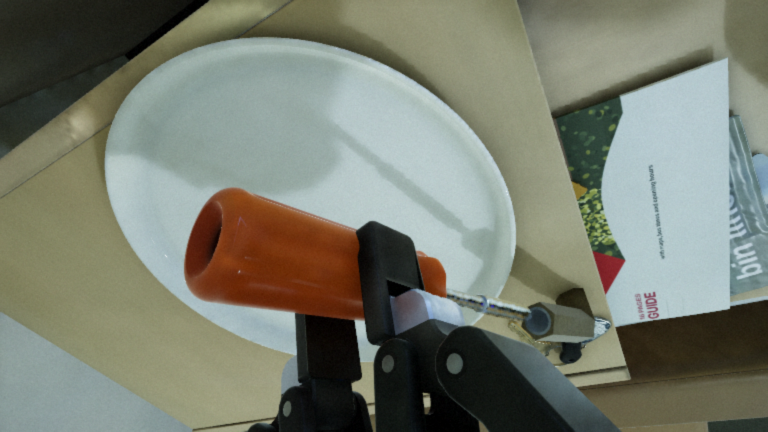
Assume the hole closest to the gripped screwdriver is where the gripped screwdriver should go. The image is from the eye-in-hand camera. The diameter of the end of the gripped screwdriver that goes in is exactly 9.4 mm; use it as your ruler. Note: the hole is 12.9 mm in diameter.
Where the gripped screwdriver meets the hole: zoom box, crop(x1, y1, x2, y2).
crop(480, 280, 580, 380)
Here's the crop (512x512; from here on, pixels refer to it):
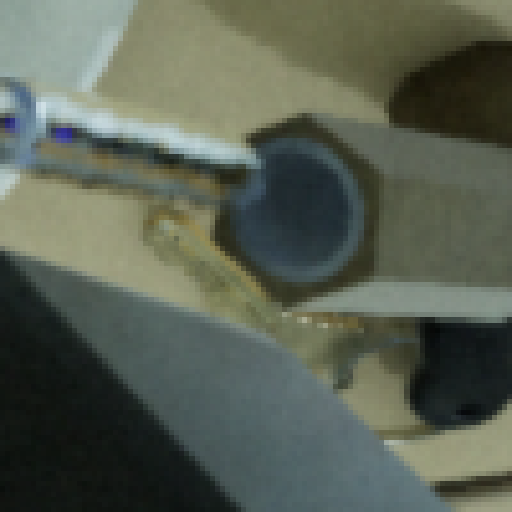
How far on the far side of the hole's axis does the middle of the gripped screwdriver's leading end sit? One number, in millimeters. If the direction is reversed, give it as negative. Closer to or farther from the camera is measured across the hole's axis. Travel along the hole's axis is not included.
+4
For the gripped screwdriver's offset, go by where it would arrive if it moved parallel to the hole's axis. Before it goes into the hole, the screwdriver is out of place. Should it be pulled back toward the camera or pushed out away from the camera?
Pulled back
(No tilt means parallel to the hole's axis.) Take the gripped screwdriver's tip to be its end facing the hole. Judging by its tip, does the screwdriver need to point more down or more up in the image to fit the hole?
up
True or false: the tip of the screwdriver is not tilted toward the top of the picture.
True
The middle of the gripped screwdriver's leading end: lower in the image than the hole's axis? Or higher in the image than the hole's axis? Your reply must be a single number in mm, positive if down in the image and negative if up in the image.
-3
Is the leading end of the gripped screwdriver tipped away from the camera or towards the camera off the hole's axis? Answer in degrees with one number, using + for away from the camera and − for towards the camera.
+3
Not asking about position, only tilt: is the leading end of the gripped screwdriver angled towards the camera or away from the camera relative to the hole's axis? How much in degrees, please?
Away, 3 degrees
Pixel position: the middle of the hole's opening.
(294,209)
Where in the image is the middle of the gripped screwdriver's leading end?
(263,182)
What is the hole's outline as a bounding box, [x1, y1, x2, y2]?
[240, 150, 350, 269]
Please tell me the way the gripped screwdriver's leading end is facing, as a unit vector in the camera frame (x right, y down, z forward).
[0.69, 0.28, 0.67]
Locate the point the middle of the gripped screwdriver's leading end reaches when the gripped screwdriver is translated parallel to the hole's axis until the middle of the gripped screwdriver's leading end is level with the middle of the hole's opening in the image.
(264,182)
